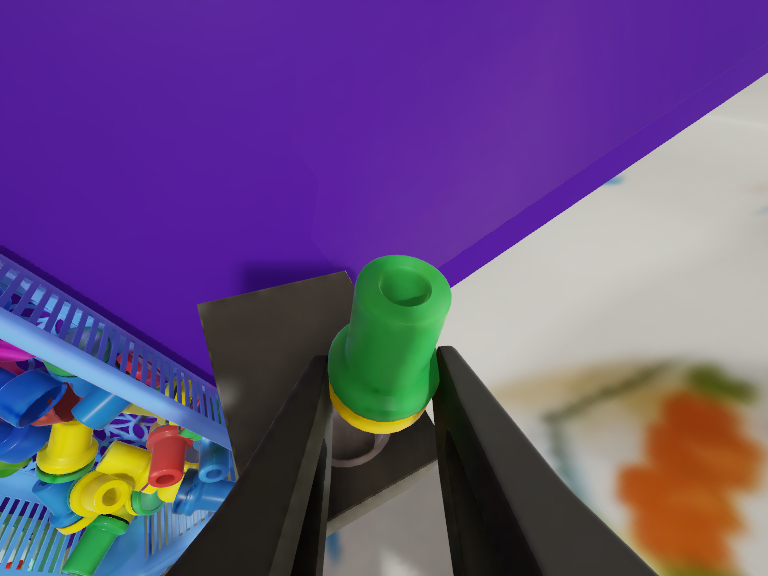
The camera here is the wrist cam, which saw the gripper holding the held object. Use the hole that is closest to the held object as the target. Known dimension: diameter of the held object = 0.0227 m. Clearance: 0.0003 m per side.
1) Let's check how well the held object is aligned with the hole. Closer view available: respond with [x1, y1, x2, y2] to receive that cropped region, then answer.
[200, 210, 520, 530]
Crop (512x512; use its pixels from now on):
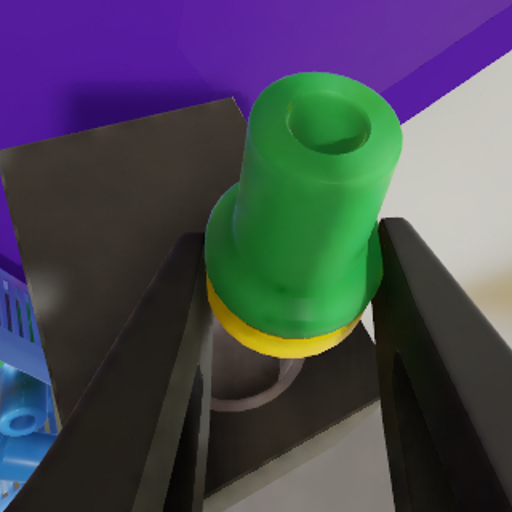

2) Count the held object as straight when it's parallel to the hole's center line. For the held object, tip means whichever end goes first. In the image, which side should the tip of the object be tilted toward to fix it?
Left

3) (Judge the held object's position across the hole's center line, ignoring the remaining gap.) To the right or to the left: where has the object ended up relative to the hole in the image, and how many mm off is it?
To the right, 5.2 mm

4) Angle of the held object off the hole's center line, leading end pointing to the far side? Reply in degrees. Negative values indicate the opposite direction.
0
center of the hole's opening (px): (231, 324)
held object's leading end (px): (287, 276)
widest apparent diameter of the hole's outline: 141 px
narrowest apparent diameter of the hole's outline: 139 px
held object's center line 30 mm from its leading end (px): (325, 129)
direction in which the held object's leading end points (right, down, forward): [-0.14, 0.68, 0.72]
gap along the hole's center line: 21.8 mm
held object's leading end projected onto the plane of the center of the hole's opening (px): (261, 335)
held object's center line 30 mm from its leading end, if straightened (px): (347, 139)
